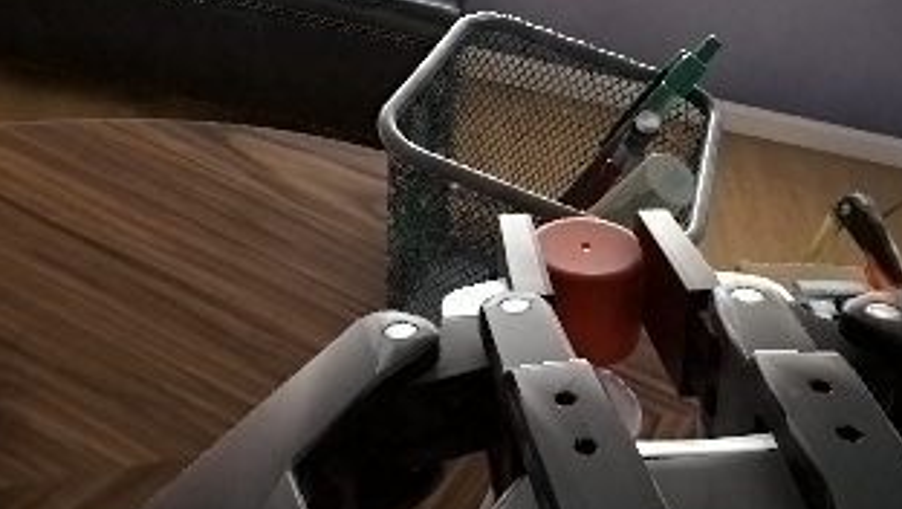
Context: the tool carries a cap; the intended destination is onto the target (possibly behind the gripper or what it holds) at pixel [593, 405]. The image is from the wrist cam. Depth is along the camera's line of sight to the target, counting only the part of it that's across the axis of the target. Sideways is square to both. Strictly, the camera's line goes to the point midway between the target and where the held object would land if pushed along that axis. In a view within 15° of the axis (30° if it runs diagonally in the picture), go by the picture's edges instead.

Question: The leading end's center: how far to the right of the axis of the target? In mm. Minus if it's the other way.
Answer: -10

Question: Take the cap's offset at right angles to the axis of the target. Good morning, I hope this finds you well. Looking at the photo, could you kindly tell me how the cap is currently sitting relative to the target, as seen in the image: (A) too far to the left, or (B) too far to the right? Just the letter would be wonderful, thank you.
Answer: A
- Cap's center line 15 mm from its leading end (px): (584, 272)
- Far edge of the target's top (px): (610, 371)
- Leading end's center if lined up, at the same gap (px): (622, 356)
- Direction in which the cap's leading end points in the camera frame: [0.01, 0.88, 0.47]
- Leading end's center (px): (579, 329)

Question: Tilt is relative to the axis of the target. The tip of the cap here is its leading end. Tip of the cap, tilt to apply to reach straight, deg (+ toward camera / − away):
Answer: -5°
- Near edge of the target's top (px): (575, 441)
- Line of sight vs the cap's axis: 52°
